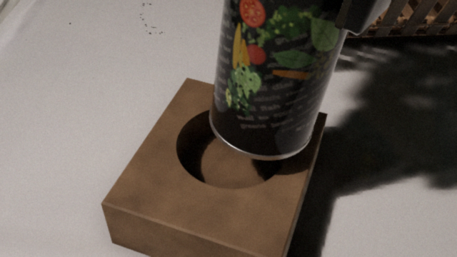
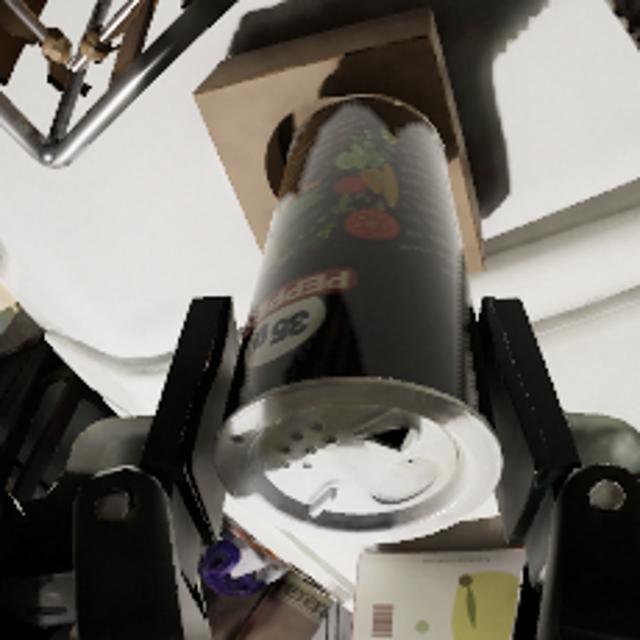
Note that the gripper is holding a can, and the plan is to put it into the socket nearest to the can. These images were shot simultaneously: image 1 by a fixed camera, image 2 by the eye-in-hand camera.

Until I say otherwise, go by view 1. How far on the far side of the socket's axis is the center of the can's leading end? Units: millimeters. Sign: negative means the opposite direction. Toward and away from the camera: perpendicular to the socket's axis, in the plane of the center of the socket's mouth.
2.9
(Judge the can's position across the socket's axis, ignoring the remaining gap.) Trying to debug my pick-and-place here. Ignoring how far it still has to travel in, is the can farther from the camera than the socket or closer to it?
Farther
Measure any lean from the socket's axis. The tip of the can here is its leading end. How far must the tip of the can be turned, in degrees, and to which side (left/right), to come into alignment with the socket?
5 degrees, right
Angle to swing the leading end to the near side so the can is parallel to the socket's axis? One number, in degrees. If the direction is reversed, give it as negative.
1
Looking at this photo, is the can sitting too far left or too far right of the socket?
It's sitting too far right.
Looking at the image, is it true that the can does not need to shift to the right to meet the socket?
Yes
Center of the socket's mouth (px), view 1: (231, 144)
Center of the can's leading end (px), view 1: (260, 120)
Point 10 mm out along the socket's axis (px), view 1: (232, 126)
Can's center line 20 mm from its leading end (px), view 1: (269, 81)
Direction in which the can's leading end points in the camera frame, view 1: [-0.11, 0.68, 0.72]
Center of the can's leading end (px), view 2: (366, 167)
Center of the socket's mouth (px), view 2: (343, 170)
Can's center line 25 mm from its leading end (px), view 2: (365, 219)
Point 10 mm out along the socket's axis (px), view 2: (338, 189)
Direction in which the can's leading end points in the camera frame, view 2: [0.03, -0.51, 0.86]
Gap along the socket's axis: 11.7 mm
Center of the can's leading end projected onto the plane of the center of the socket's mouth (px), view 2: (370, 146)
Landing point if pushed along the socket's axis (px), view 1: (258, 141)
